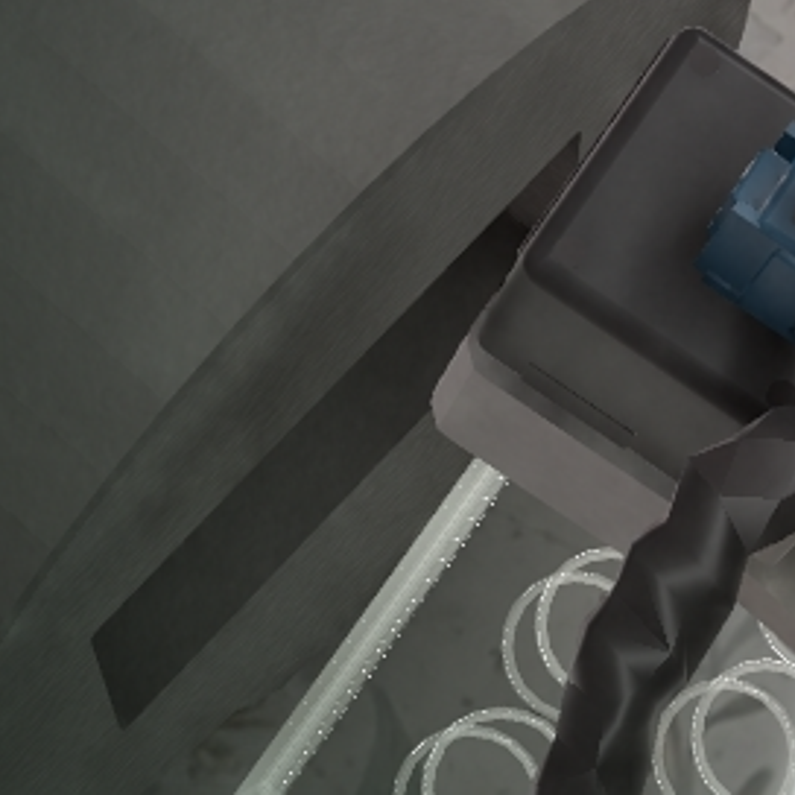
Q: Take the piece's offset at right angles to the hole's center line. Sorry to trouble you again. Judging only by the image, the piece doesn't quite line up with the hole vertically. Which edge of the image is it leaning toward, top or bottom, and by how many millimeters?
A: Bottom, 3.0 mm
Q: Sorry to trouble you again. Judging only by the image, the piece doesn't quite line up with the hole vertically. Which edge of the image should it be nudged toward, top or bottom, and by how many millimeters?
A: Top, 3.0 mm
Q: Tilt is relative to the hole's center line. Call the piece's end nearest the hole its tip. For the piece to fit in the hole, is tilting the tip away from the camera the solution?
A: Yes
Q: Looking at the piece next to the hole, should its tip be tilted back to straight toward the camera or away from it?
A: Its tip should be tilted back away from the camera.
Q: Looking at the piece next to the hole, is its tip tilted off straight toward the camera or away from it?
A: Its tip is tilted off toward the camera.
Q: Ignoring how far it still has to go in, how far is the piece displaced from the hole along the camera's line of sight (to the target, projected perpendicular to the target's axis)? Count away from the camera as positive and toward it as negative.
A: +13.5 mm
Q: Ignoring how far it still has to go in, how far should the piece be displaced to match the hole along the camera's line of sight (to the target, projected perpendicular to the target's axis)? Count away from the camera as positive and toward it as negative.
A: -13.5 mm
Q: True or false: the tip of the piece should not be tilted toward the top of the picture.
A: False
